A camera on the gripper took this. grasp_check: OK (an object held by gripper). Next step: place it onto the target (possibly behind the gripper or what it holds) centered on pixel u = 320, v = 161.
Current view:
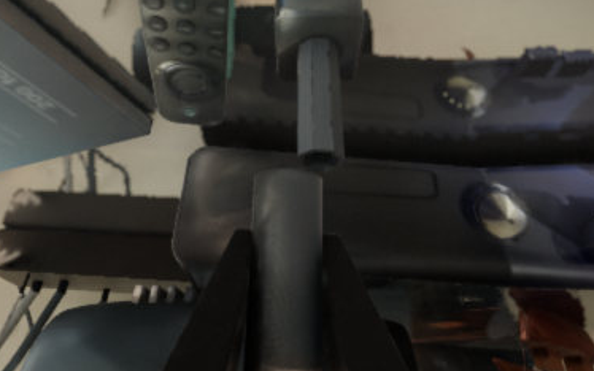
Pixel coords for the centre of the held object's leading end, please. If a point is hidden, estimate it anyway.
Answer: (288,179)
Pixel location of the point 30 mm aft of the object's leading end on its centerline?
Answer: (284,311)
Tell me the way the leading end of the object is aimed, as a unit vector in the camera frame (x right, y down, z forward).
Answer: [0.06, -0.88, 0.47]
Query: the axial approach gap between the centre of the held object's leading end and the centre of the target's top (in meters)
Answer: 0.0064 m
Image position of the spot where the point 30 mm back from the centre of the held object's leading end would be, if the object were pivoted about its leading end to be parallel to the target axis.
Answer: (284,308)
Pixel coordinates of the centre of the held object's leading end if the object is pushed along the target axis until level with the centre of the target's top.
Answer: (288,157)
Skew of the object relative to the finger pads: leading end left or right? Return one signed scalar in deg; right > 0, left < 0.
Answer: 0
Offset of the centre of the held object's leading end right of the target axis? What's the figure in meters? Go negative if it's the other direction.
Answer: -0.0083
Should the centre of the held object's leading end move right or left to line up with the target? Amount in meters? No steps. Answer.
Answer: right, 0.0083 m
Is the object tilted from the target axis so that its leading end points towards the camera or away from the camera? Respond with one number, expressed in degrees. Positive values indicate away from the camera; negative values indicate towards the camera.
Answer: -9
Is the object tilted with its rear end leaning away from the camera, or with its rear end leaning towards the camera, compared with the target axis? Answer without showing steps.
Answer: away
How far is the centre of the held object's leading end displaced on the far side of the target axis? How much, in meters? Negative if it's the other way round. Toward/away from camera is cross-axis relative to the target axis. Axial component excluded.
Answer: -0.0018
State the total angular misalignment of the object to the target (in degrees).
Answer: 9°
